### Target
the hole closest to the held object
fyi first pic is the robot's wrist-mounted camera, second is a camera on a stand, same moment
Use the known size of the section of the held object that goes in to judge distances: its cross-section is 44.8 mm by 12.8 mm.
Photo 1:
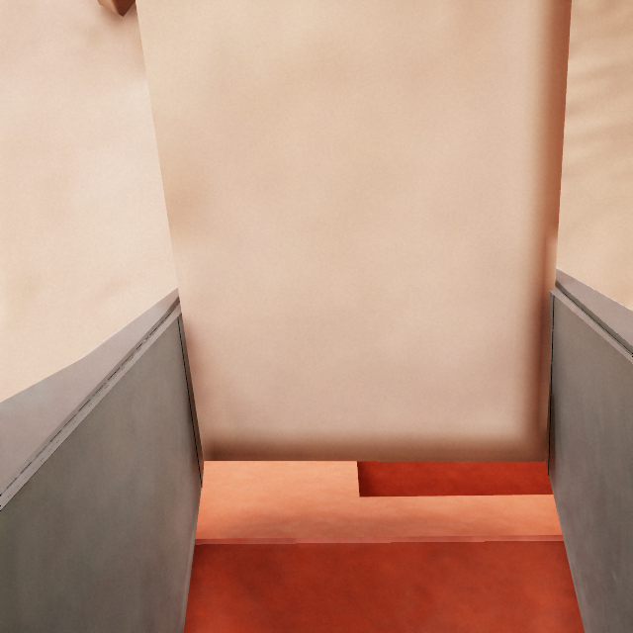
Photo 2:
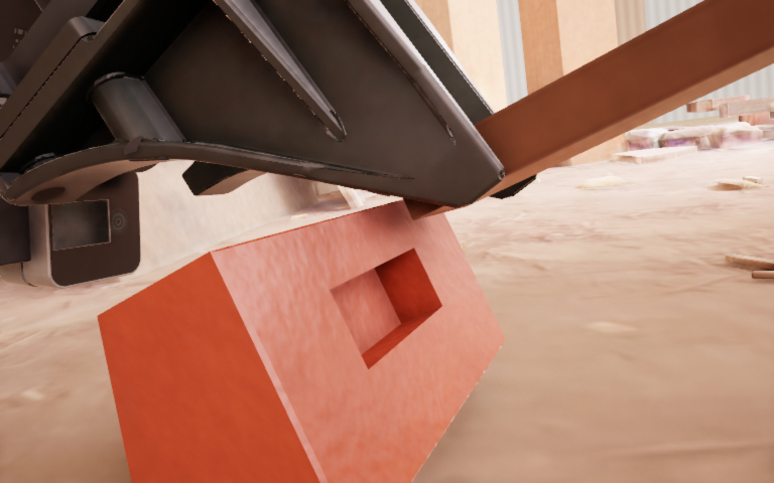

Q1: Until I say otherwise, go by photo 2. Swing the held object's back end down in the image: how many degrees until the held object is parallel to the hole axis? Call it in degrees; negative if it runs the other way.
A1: -1
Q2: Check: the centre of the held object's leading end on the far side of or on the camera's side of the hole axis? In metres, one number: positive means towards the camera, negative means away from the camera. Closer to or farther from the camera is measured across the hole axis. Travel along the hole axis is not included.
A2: -0.023
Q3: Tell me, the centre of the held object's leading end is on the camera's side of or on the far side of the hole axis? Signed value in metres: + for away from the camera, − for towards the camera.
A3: 0.023
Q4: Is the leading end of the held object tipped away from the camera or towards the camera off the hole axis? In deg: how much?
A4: towards, 1 deg
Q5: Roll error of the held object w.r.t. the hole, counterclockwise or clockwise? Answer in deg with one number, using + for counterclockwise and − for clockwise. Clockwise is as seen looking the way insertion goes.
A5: -2
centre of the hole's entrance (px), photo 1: (506, 474)
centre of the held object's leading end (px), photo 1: (370, 449)
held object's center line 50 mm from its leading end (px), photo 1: (356, 68)
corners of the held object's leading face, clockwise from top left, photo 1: (224, 438), (521, 431), (545, 461), (203, 468)
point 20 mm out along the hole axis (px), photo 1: (507, 356)
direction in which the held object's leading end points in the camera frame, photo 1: [0.05, 0.99, 0.12]
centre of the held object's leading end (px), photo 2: (430, 191)
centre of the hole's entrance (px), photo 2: (394, 299)
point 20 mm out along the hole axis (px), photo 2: (470, 265)
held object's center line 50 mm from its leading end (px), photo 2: (619, 97)
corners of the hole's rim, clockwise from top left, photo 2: (329, 289), (414, 247), (442, 305), (368, 369)
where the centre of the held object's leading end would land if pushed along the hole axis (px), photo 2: (393, 210)
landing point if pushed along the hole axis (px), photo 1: (372, 530)
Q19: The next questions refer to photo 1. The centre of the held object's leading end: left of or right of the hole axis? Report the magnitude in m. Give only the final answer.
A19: left, 0.020 m
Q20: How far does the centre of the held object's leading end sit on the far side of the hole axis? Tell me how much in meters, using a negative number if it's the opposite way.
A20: -0.023
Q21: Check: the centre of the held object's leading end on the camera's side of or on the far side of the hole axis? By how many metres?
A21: camera's side, 0.023 m
